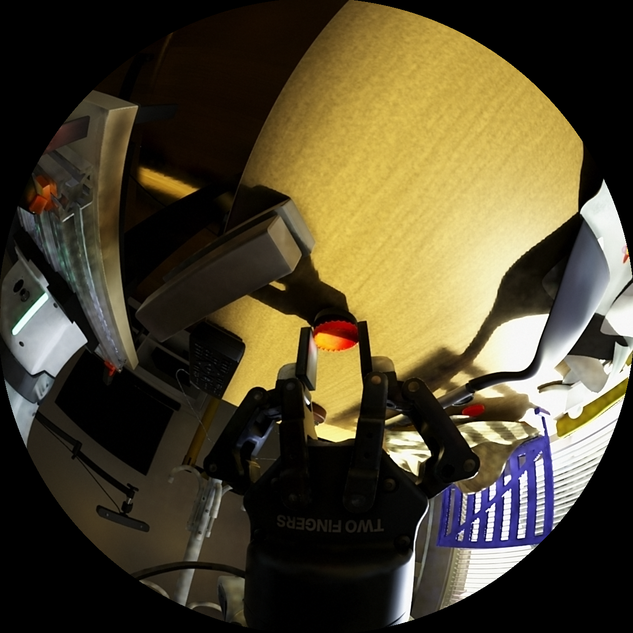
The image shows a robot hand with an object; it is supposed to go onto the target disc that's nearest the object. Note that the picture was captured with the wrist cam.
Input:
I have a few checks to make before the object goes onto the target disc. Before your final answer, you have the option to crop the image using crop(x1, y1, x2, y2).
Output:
crop(280, 290, 380, 390)
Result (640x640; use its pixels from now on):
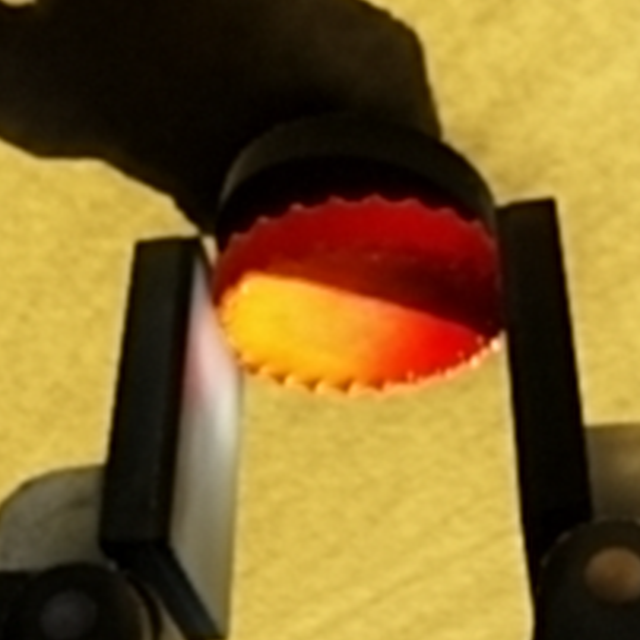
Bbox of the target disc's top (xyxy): [214, 155, 496, 346]
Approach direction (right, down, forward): [0.20, -0.70, 0.69]
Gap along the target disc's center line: 6.2 mm
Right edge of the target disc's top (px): (494, 283)
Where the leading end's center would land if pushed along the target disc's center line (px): (366, 234)
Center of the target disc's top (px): (353, 257)
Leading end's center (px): (359, 276)
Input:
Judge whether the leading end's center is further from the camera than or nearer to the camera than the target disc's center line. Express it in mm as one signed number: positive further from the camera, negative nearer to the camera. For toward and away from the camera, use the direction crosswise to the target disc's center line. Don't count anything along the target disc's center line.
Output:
-4.3
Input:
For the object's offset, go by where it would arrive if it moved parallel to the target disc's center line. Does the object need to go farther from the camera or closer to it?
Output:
Farther from the camera, by 4.3 mm.
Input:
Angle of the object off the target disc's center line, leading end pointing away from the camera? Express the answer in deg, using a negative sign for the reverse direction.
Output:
-8
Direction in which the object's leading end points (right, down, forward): [0.01, -0.81, 0.58]
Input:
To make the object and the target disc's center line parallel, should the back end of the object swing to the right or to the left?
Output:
Left
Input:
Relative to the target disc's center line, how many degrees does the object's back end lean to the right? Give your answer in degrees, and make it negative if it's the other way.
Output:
11
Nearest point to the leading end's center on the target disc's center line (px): (345, 299)
